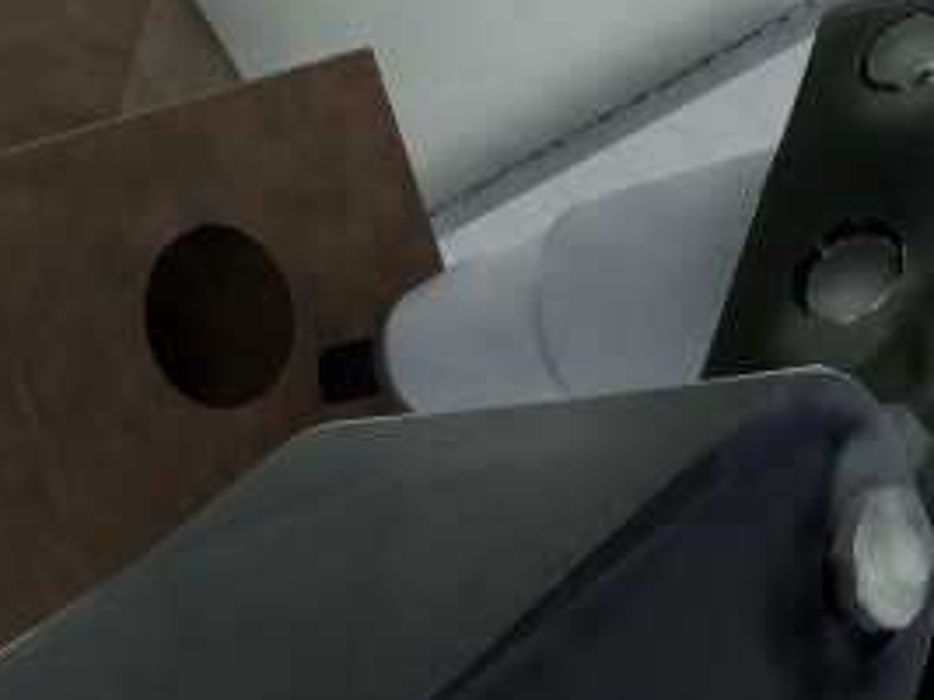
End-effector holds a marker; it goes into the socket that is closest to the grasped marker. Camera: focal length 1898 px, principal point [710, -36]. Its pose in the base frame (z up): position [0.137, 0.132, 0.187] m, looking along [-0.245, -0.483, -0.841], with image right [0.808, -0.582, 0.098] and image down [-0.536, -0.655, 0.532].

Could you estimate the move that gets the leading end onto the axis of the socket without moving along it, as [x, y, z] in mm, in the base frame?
[-0.3, 9.9, 0.6]

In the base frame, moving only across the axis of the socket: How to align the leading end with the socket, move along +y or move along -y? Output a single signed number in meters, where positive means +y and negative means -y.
0.010

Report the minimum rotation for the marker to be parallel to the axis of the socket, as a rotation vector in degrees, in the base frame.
[-2, -4, 4]

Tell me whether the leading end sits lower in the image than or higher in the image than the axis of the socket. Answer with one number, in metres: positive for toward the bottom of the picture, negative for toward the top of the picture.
0.006

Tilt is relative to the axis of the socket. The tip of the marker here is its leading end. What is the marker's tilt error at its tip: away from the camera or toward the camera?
The tip is off by 6° toward the camera.

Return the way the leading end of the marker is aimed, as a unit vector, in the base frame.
[-0.94, 0.08, -0.34]

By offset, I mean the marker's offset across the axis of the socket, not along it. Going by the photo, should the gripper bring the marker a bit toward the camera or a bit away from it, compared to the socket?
A bit toward the camera, 7 mm.

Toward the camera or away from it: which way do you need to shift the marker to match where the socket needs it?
Toward
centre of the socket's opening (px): [221, 315]
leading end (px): [323, 378]
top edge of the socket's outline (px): [202, 225]
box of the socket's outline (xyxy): [144, 224, 294, 408]
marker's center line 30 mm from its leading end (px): [640, 304]
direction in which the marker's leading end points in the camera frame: [-0.84, 0.28, 0.48]
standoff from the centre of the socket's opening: 0.001 m
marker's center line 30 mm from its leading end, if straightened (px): [614, 309]
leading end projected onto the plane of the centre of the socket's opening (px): [315, 380]
